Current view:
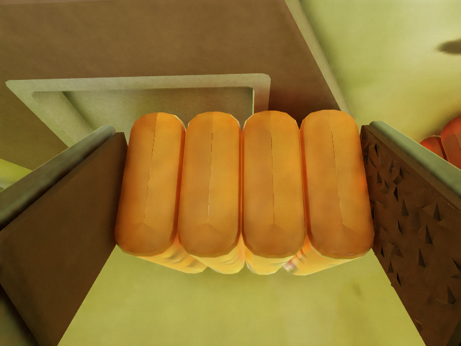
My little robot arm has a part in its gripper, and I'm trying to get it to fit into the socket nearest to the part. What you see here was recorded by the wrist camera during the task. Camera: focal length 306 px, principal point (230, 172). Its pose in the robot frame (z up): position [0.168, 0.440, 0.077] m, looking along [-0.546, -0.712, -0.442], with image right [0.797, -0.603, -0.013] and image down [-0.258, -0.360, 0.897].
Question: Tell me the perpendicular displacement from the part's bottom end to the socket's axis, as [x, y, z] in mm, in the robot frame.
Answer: [-27.9, 14.2, 0.0]
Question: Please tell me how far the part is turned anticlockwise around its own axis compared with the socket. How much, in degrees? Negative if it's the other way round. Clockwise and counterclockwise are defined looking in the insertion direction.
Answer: 1
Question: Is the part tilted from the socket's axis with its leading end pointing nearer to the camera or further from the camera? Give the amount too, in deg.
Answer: nearer, 5 degrees
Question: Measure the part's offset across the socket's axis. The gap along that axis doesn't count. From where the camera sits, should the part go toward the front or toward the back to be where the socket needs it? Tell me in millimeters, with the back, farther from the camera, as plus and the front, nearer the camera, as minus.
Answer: +8.7 mm
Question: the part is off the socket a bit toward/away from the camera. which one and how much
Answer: toward, 8.7 mm
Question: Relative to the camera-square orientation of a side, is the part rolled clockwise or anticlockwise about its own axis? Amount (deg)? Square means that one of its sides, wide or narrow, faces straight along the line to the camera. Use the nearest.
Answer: anticlockwise, 1 degree
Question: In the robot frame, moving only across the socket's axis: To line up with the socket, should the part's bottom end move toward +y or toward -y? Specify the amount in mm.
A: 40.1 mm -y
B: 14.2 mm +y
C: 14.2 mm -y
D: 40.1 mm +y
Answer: B
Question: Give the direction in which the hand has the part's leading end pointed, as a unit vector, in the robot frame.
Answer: [0.06, 0.06, -1.00]
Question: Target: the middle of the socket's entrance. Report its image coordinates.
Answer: (168, 152)
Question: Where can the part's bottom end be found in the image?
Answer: (244, 159)
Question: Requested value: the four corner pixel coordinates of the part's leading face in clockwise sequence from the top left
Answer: (139, 110), (349, 106), (306, 188), (186, 188)
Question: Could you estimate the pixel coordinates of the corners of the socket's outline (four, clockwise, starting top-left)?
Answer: (27, 91), (254, 86), (251, 188), (120, 189)
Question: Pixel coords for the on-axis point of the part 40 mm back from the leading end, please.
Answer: (243, 268)
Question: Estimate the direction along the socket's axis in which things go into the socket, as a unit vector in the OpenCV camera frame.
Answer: [0.01, -0.90, 0.44]
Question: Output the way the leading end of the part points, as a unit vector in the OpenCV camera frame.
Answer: [0.02, -0.93, 0.37]
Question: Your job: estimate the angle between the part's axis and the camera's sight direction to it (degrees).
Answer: 66 degrees
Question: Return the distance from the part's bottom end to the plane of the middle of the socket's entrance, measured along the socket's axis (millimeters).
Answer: 5.8 mm
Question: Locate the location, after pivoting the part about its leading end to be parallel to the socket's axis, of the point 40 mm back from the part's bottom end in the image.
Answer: (245, 267)
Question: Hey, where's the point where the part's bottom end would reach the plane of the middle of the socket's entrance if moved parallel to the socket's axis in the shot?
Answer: (244, 146)
